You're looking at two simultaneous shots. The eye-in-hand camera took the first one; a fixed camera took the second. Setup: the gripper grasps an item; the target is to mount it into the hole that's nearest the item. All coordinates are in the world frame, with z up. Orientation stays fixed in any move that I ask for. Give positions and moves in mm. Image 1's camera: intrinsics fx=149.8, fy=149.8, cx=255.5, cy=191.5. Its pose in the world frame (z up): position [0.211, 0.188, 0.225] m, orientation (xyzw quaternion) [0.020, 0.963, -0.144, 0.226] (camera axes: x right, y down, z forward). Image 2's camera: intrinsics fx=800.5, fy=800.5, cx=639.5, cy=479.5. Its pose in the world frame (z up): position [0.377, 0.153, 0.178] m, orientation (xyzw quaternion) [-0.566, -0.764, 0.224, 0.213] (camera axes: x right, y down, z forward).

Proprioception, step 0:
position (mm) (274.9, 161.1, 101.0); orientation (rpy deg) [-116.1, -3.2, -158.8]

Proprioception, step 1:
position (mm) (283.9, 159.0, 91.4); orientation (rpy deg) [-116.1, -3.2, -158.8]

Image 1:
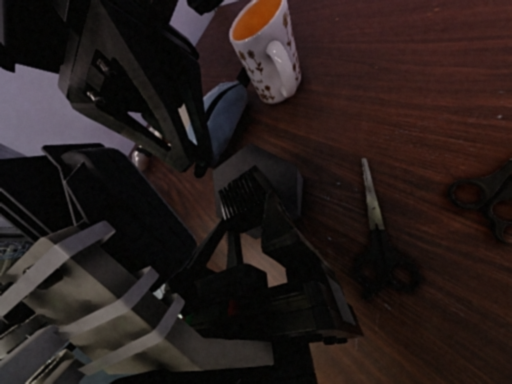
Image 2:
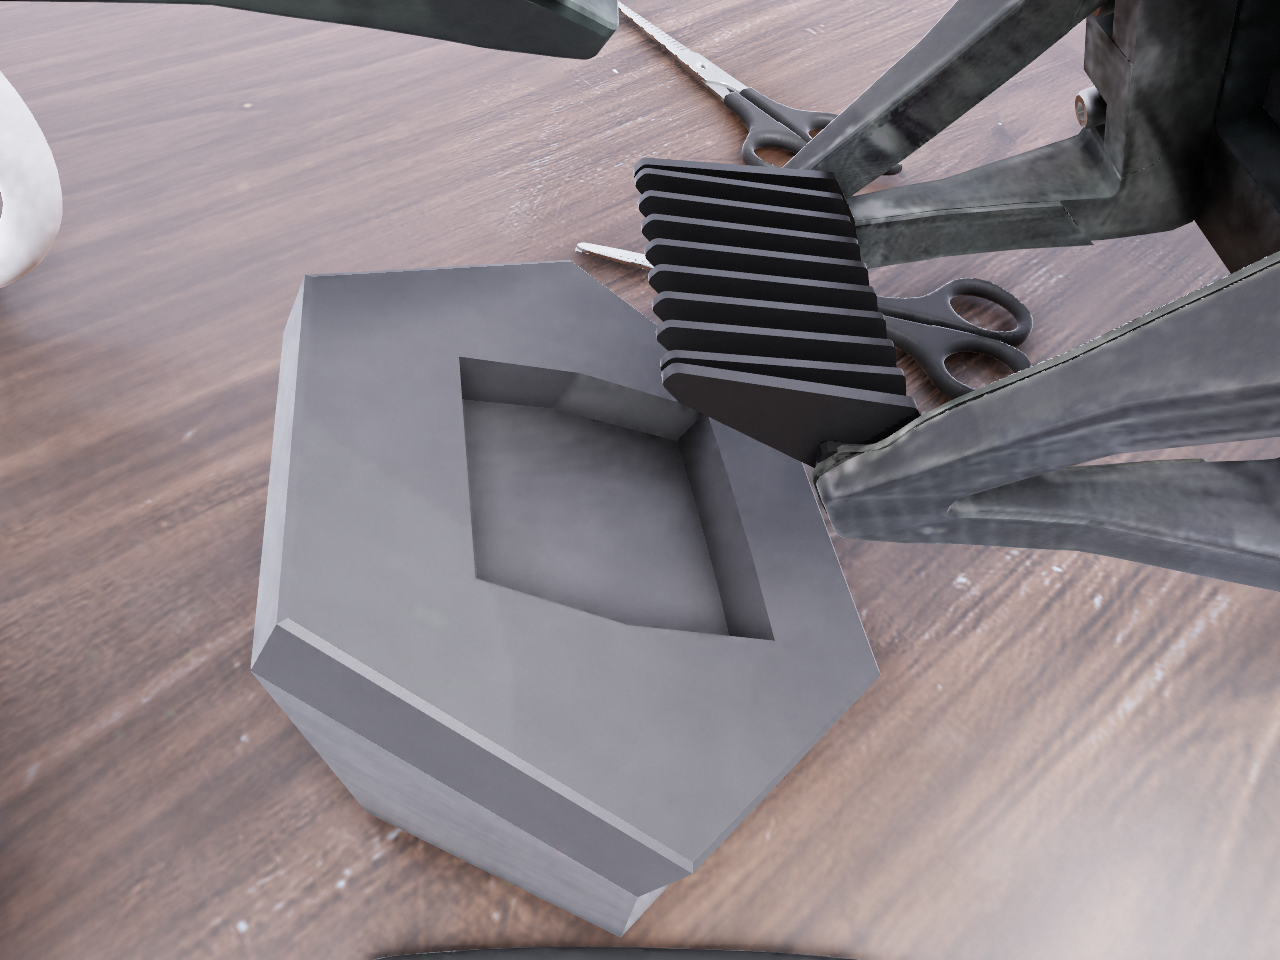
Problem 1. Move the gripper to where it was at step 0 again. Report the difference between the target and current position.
(-9.0, 2.1, 9.6)
